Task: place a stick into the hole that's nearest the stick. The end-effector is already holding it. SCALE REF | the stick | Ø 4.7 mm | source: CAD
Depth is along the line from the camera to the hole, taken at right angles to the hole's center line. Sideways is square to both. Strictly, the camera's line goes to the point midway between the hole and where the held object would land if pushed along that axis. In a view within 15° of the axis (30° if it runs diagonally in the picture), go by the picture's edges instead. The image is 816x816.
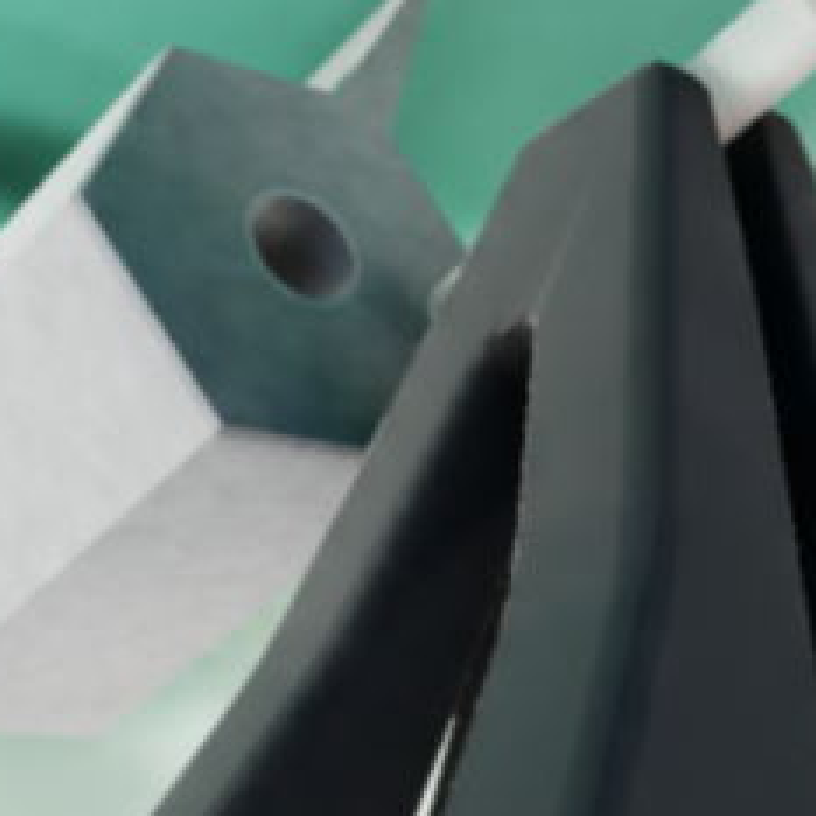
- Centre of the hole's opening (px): (303, 246)
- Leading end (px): (457, 318)
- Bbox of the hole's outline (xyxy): [252, 196, 353, 299]
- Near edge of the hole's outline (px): (271, 272)
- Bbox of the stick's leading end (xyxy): [425, 285, 488, 352]
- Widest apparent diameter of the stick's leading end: 74 px
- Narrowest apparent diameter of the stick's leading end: 55 px
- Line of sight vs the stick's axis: 42°
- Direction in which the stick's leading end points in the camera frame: [-0.53, 0.55, 0.64]
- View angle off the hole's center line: 49°
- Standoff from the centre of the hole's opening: 2.4 mm
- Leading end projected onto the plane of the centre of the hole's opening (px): (434, 337)
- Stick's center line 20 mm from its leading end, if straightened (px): (662, 146)

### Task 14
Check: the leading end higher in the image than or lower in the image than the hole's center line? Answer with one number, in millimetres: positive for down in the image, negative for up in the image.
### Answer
9.9

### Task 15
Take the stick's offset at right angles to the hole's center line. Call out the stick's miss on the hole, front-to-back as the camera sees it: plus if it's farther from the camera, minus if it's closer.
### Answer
+3.8 mm

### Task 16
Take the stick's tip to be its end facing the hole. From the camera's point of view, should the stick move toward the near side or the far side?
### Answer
Toward the near side.

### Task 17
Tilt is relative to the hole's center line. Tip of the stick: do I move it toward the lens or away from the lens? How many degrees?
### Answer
Toward the lens, 9°

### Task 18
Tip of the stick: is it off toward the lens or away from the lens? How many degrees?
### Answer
Away from the lens, 9°
